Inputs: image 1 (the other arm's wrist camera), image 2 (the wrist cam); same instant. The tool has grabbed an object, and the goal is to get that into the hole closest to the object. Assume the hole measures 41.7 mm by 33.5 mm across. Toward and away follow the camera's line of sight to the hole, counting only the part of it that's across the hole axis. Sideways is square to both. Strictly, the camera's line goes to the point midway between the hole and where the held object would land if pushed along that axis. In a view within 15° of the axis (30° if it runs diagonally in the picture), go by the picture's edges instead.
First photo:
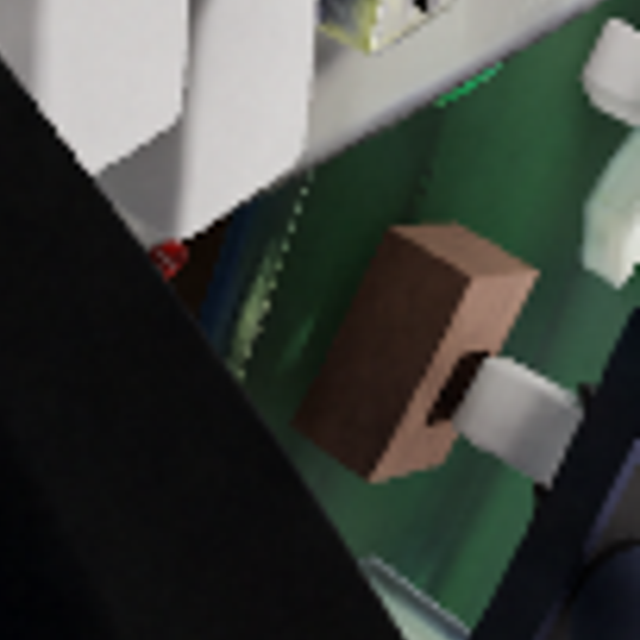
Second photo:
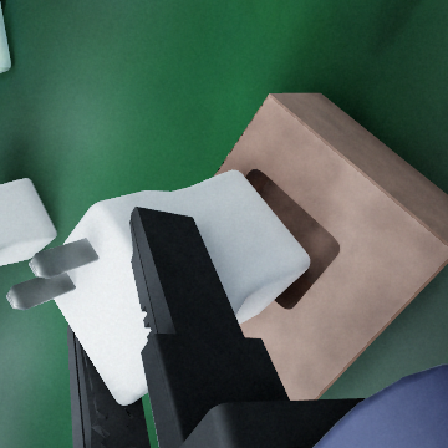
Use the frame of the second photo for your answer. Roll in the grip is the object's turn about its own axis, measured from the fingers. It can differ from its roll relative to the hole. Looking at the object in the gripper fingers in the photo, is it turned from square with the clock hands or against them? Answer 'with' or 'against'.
with
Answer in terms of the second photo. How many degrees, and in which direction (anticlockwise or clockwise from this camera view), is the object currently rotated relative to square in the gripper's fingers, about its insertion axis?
8°, clockwise
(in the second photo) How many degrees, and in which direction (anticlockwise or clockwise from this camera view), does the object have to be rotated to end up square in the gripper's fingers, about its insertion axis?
8°, anticlockwise
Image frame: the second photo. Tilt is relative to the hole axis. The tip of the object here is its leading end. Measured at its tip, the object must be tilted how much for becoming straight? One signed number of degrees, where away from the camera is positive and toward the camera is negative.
+3°
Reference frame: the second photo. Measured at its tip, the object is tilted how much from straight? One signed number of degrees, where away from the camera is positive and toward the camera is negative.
-3°
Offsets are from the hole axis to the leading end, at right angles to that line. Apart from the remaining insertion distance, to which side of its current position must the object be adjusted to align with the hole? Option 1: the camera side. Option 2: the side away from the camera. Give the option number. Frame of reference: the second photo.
1
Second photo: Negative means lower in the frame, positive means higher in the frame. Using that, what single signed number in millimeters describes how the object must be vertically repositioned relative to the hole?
-3 mm
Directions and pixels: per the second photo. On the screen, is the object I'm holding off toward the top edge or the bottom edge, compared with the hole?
top
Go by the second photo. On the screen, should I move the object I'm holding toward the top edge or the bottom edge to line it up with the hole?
bottom
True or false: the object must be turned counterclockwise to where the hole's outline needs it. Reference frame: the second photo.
True
